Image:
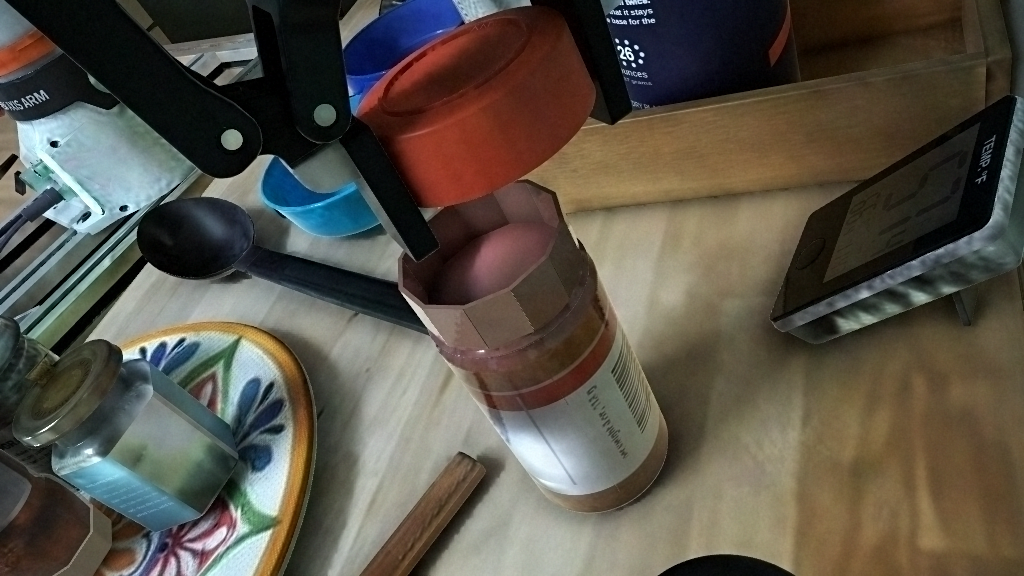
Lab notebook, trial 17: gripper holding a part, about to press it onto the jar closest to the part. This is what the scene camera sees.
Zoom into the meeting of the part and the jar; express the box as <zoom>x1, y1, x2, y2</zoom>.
<zoom>230, 0, 700, 470</zoom>
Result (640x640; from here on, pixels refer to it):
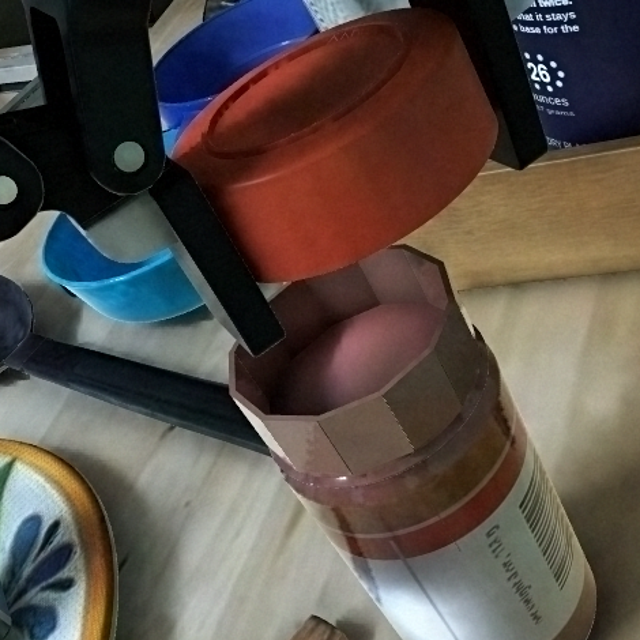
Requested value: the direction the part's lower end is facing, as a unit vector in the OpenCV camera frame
[0.41, 0.70, 0.58]
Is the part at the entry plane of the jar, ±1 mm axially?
No
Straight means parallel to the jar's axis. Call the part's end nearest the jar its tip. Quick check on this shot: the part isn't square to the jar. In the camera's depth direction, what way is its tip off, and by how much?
Toward the camera, 5°
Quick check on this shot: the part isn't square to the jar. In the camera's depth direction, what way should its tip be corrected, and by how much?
Away from the camera, 5°
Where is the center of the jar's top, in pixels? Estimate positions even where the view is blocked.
(336, 327)
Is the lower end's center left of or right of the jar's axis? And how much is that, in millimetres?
Right, 16.4 mm
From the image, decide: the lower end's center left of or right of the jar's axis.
Right
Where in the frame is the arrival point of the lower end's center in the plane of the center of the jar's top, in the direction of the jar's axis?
(407, 289)
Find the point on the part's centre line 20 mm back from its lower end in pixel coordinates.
(304, 89)
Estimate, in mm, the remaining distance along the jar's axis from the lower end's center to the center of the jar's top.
27.3 mm
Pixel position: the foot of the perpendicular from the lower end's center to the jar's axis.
(276, 225)
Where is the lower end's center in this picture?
(353, 183)
